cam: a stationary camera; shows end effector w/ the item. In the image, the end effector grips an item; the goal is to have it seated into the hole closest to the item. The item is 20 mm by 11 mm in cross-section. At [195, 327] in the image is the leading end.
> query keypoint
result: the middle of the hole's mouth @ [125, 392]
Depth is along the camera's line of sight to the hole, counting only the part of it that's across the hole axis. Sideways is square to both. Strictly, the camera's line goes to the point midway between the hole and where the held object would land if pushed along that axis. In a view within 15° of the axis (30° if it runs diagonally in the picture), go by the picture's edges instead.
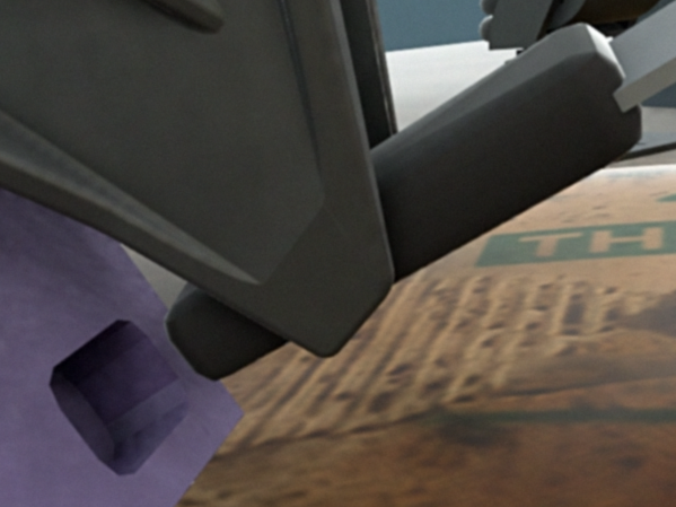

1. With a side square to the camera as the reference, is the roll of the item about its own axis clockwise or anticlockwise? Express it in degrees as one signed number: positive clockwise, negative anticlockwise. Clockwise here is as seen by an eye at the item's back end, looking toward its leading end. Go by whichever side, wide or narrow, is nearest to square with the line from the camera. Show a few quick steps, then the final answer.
Across its leading end, its midline runs from [172, 297] to [218, 356]
Square to the camera, that would run from [175, 294] to [215, 360]
So it's rolled about 15° anticlockwise
Answer: -15

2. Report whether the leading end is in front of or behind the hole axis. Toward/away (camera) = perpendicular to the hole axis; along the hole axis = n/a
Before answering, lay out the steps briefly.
Leading end at [195, 327], hole at [125, 392]
Gap along the axis ≈ 8.4 mm
Pushed straight in, it lands at [148, 359]
Its miss has a component of 37.9 px away from the viewer
Scale that way ≈ 4.31 px/mm
Offset = 37.9 / 4.31 = 8.8 mm
Answer: behind

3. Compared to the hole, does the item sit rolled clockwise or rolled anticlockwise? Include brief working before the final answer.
Across its leading end, its midline runs from [172, 297] to [218, 356]
Matched to the hole, that would run from [174, 295] to [216, 359]
So it's rolled about 10° anticlockwise
Answer: anticlockwise

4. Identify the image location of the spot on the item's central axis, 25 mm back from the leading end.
[359, 228]

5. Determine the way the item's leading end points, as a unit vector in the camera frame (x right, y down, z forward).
[-0.77, 0.43, 0.47]

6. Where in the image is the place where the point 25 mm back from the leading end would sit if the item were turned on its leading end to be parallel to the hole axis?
[354, 219]
